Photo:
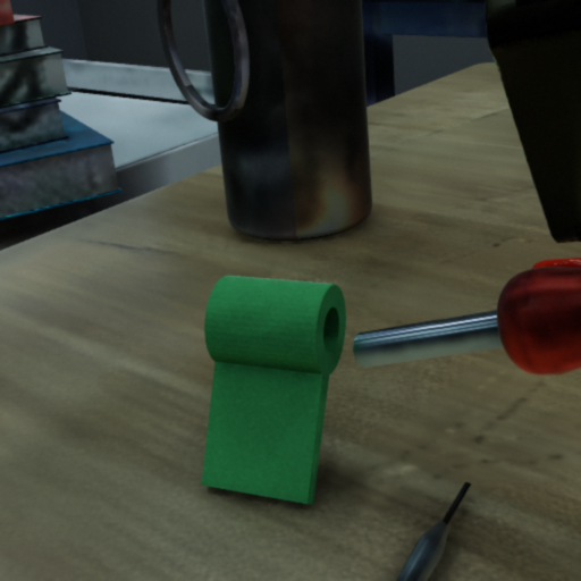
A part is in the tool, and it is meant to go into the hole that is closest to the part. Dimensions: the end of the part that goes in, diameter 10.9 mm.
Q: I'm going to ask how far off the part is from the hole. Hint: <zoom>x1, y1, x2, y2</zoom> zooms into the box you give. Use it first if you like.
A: <zoom>280, 200, 510, 430</zoom>
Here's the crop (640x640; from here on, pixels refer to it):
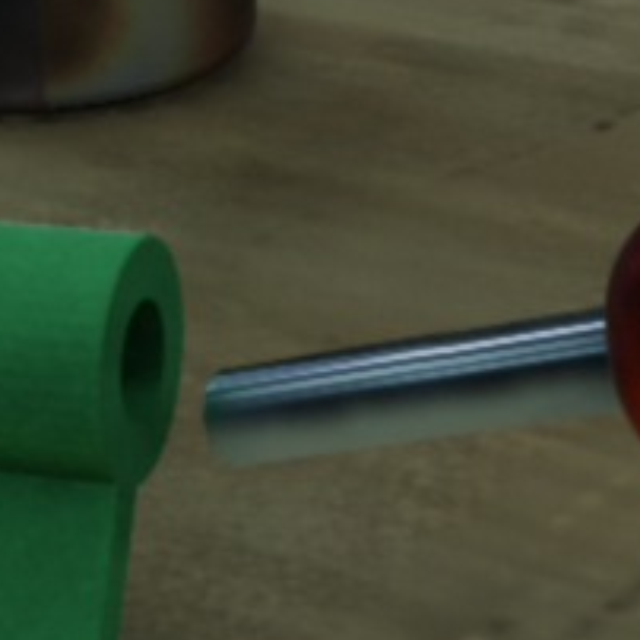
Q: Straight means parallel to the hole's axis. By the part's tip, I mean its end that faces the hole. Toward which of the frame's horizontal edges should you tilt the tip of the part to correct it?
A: Toward the top edge
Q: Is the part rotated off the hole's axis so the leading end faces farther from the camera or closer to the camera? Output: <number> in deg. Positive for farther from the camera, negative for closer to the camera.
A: 16
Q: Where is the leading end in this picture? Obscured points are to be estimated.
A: [228, 417]
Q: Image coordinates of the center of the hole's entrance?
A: [142, 362]
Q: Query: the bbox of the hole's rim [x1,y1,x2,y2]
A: [120, 298, 164, 426]
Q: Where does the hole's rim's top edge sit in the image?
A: [149, 297]
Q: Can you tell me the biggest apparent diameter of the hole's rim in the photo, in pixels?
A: 129 px
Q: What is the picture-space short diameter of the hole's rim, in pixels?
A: 42 px
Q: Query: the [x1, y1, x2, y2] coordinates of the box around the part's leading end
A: [200, 369, 254, 466]
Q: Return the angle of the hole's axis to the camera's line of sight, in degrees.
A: 71°
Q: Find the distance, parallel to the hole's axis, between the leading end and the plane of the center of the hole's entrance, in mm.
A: 10 mm
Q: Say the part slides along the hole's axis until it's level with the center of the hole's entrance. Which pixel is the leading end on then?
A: [139, 408]
